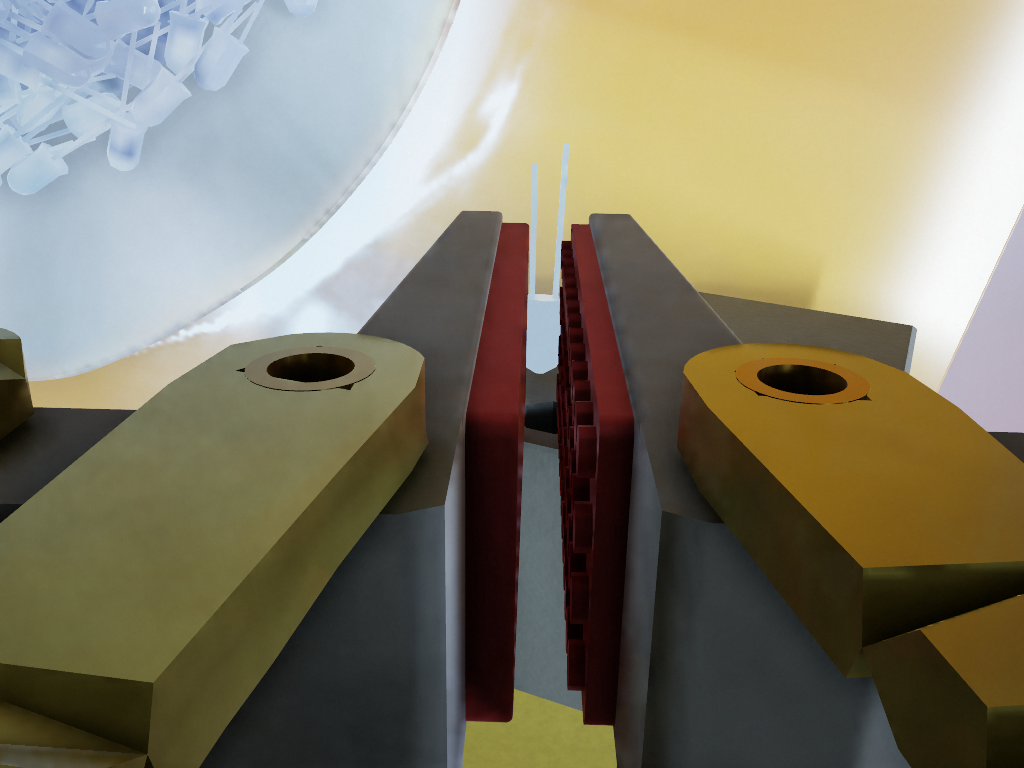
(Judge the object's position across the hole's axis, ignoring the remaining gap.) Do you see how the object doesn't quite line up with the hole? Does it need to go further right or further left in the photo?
It needs to go further right.
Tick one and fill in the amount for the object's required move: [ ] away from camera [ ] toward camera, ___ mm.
Away from camera, 6.4 mm
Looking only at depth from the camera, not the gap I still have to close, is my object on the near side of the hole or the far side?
It's on the near side.
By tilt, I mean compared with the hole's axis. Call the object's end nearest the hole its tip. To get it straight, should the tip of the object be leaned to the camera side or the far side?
Lean it 11° to the far side.
